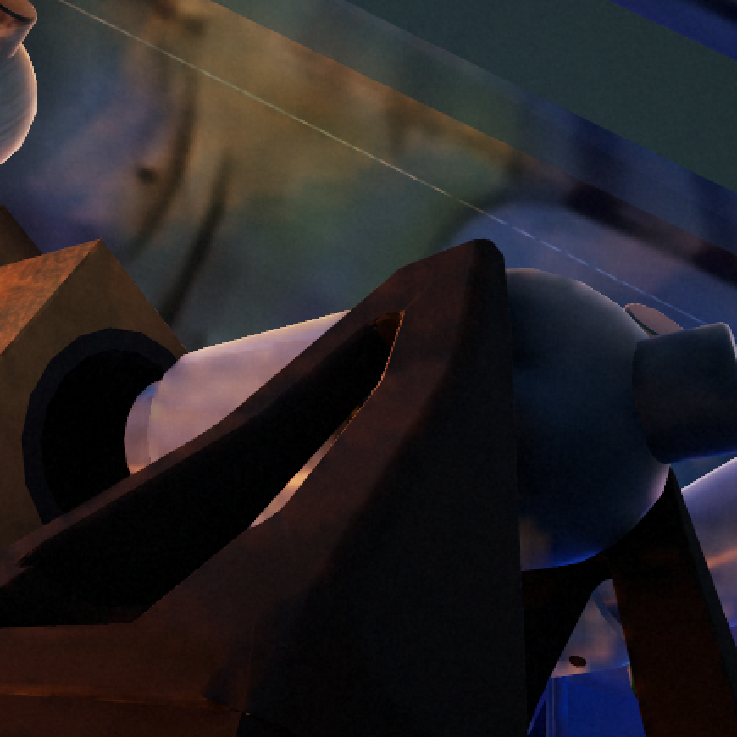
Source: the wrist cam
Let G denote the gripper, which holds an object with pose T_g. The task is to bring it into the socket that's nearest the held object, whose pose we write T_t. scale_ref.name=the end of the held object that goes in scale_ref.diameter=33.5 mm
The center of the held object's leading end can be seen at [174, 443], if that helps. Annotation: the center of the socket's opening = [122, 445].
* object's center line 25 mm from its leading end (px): [287, 434]
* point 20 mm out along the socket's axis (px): [197, 442]
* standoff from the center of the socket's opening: 14 mm
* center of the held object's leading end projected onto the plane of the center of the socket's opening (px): [120, 445]
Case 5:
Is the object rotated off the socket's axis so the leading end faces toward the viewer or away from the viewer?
toward
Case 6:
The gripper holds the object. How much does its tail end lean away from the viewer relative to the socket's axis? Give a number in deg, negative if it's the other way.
2
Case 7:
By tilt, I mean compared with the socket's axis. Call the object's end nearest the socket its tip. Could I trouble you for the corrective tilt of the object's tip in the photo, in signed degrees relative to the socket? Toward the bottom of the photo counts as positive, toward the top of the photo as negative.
-2°
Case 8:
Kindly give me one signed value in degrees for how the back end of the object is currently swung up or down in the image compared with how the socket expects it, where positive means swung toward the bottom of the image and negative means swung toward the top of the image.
-2°
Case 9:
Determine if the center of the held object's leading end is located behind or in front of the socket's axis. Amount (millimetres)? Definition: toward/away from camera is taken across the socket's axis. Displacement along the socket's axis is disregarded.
0 mm
